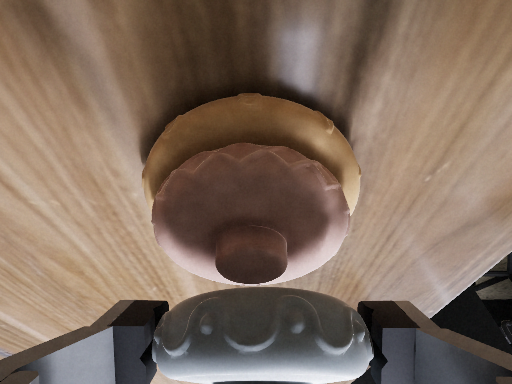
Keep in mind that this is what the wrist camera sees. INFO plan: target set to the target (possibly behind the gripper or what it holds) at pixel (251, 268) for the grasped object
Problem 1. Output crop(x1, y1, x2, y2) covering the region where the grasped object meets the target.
crop(150, 134, 400, 384)
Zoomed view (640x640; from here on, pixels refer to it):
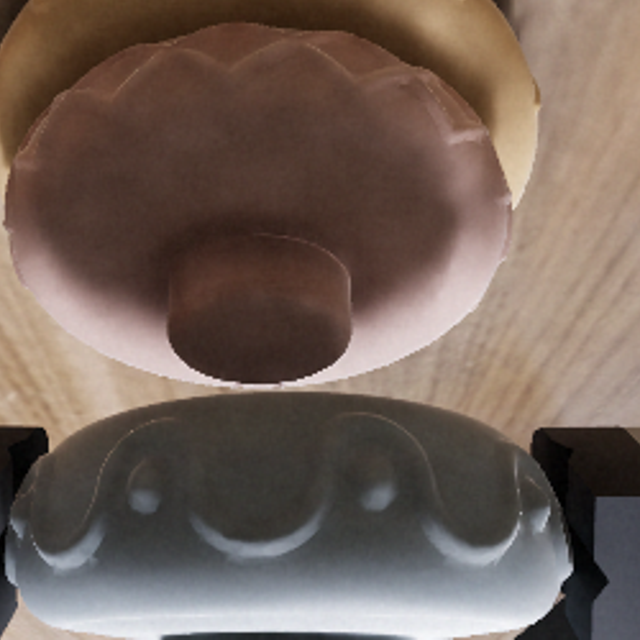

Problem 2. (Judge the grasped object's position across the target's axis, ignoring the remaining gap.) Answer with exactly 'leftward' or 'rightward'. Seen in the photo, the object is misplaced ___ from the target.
rightward

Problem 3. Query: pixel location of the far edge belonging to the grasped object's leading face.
[284, 503]

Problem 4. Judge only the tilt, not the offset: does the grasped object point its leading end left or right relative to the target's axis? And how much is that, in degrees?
1° right

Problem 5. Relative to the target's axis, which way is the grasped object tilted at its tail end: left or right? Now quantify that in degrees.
1° left

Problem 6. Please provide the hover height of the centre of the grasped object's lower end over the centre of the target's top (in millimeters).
14.4

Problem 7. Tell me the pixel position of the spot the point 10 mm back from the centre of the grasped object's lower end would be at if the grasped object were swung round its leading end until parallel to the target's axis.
[288, 549]

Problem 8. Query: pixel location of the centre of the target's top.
[260, 345]

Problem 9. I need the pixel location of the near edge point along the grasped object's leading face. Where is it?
[288, 380]

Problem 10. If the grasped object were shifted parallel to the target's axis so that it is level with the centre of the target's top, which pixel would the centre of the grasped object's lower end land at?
[282, 351]

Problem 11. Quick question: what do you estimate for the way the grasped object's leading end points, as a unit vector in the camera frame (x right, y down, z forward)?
[0.00, -0.78, 0.63]

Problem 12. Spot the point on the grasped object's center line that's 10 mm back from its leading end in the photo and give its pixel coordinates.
[287, 551]

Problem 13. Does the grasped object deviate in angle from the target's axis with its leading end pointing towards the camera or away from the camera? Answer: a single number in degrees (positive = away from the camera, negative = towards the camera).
-7

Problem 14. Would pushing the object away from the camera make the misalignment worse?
Yes

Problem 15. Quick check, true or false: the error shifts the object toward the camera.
False
